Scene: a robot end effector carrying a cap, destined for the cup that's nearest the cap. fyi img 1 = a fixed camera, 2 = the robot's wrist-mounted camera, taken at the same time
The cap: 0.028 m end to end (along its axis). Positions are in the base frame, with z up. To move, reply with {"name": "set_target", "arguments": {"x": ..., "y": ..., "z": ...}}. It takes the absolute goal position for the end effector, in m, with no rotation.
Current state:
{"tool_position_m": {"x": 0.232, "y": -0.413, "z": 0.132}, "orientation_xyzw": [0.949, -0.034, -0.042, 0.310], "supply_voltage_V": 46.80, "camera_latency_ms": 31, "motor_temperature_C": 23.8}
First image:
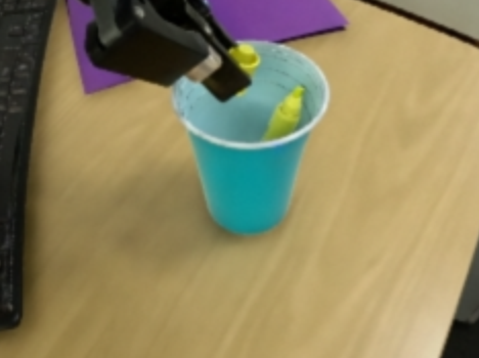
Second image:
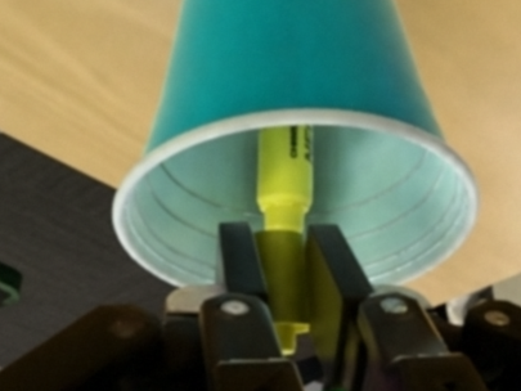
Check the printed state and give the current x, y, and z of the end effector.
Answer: {"x": 0.232, "y": -0.413, "z": 0.132}

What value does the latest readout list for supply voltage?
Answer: 46.80 V

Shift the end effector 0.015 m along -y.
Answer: {"name": "set_target", "arguments": {"x": 0.232, "y": -0.428, "z": 0.132}}

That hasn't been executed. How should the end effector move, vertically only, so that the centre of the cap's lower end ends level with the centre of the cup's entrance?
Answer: {"name": "set_target", "arguments": {"x": 0.232, "y": -0.413, "z": 0.125}}
